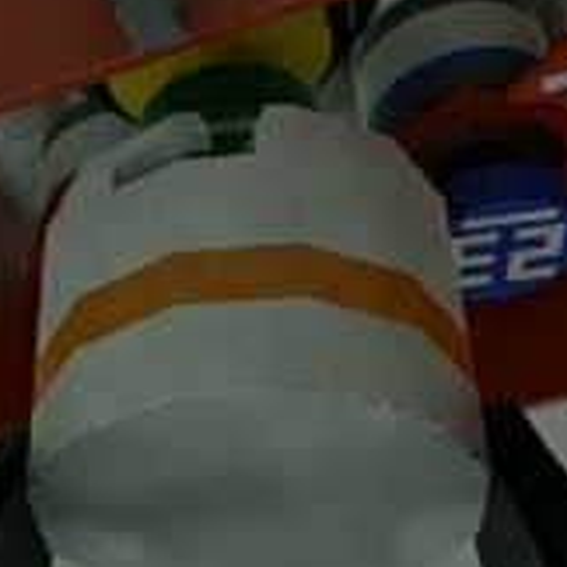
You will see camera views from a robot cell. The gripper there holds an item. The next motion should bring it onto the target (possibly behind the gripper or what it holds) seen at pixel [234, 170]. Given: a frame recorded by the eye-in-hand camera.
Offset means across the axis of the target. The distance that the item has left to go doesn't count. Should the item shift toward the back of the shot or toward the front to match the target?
Toward the back

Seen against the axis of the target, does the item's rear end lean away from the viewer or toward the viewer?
Toward
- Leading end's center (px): [245, 247]
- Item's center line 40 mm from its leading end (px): [255, 462]
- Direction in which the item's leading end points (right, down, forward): [0.01, -0.80, 0.61]
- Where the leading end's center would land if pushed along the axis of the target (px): [230, 151]
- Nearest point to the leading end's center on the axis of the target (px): [249, 265]
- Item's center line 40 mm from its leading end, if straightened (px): [278, 469]
